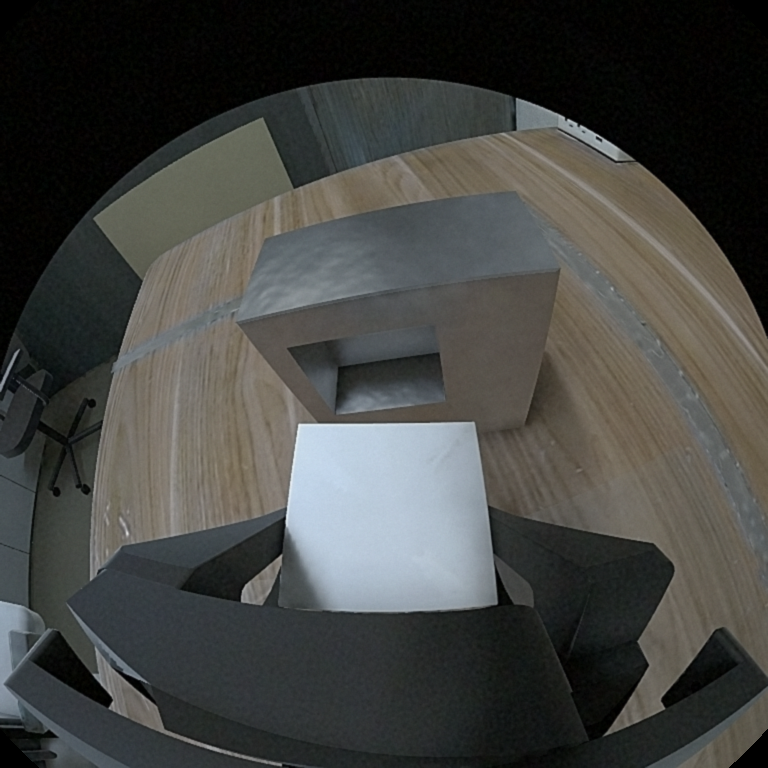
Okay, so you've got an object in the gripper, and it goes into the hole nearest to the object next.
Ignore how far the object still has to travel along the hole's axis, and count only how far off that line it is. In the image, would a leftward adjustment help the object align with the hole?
Yes

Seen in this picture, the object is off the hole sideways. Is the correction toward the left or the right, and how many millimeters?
Toward the left, 4 mm

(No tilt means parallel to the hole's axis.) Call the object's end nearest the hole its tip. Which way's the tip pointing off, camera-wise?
Away from the camera.

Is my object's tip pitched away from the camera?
Yes.

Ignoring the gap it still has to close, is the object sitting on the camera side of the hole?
Yes

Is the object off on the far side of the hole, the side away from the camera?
No

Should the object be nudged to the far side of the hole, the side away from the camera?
Yes

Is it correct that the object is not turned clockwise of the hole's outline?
No

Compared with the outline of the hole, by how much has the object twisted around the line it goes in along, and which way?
Clockwise, 12°.

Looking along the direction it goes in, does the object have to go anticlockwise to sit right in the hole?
Yes
